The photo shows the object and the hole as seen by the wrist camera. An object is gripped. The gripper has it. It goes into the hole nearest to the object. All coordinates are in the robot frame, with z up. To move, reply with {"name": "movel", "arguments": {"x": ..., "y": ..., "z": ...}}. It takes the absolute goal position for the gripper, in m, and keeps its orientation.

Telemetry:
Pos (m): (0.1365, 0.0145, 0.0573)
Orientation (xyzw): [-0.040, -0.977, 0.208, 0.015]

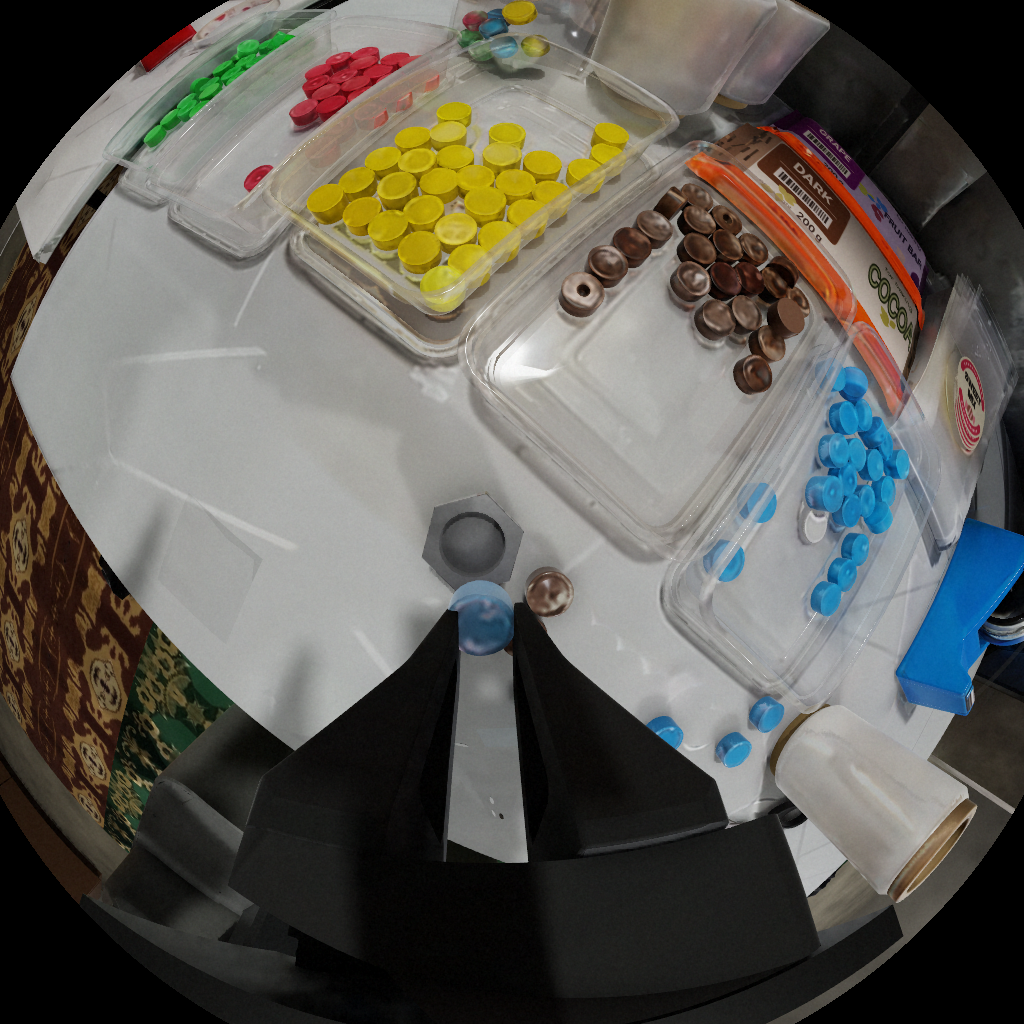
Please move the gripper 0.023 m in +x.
{"name": "movel", "arguments": {"x": 0.1595, "y": 0.0145, "z": 0.0573}}
